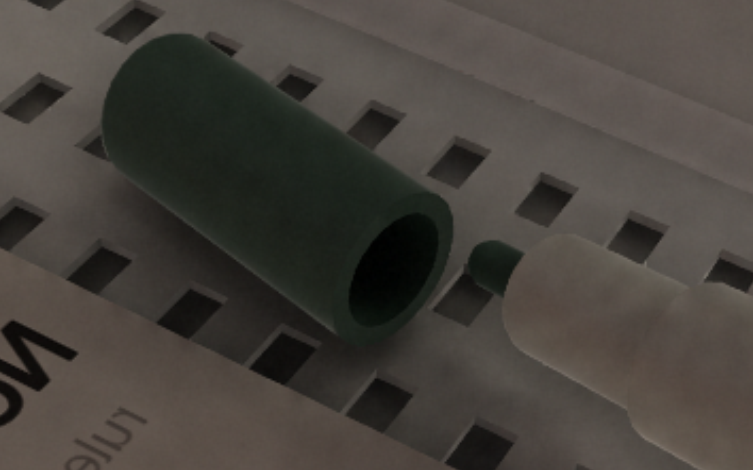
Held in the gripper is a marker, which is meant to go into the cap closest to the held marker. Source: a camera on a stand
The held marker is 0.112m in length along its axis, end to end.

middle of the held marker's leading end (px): (478, 257)
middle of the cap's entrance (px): (394, 271)
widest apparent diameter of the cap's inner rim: 128 px
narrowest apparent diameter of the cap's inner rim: 68 px
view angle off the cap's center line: 58.0 degrees
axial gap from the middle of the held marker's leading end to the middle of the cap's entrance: 3.2 mm
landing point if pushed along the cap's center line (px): (450, 238)
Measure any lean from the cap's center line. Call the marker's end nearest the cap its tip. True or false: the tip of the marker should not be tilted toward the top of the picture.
False
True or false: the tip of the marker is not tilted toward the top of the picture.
True
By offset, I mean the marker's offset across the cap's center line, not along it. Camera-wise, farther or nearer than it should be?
Farther
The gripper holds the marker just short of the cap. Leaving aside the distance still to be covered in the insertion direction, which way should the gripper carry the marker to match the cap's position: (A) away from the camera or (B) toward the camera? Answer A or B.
B
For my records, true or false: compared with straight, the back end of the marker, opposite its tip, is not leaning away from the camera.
True
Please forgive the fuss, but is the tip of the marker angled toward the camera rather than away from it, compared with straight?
No
